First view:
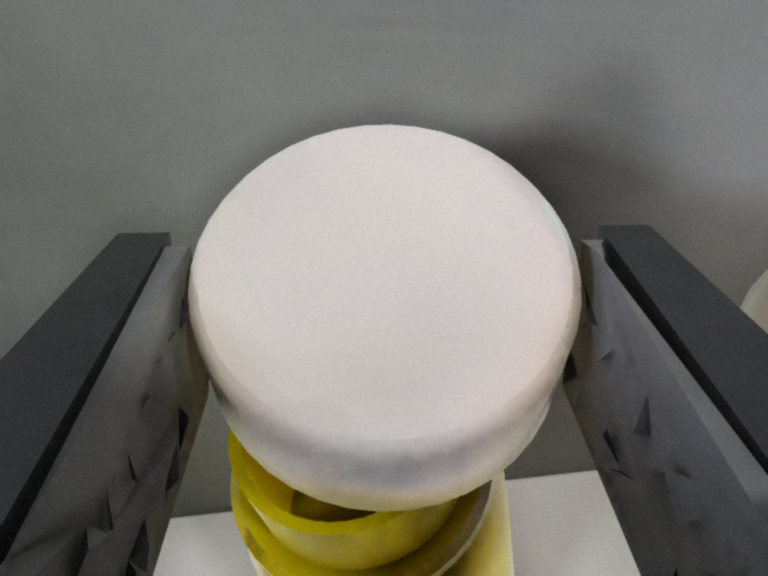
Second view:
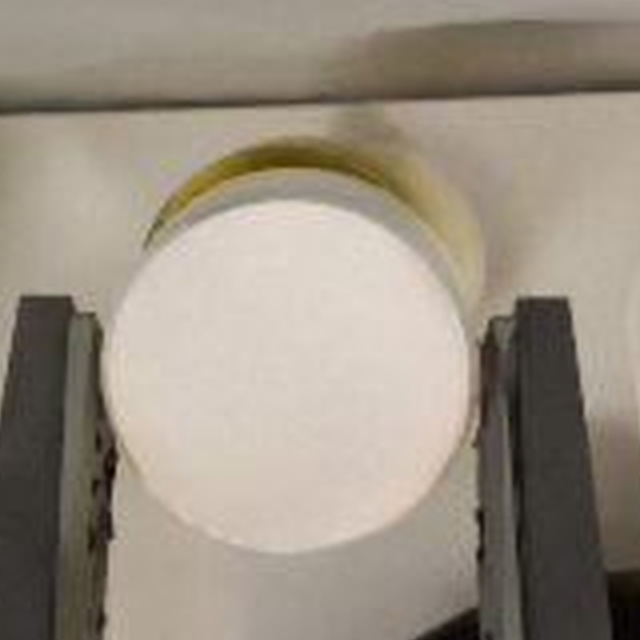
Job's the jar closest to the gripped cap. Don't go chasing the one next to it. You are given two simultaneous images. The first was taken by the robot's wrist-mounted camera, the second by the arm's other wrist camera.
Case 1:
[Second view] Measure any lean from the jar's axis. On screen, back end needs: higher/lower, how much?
Higher, 6°
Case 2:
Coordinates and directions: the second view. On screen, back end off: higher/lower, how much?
Lower, 6°
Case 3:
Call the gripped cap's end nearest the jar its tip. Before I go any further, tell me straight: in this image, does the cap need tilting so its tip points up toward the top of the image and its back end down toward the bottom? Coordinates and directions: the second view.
No
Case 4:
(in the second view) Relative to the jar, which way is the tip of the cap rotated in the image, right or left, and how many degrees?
Left, 9 degrees
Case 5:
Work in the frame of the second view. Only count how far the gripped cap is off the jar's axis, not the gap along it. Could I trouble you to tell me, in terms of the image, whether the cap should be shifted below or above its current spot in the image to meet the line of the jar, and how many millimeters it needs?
Above, 1.8 mm
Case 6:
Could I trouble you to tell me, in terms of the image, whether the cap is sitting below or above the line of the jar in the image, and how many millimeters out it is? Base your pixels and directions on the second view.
Below, 1.8 mm
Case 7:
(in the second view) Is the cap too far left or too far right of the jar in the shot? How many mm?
Right, 7.4 mm
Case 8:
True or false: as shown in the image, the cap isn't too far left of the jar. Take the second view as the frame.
True
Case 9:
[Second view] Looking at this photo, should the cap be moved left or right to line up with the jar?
It should be moved left.
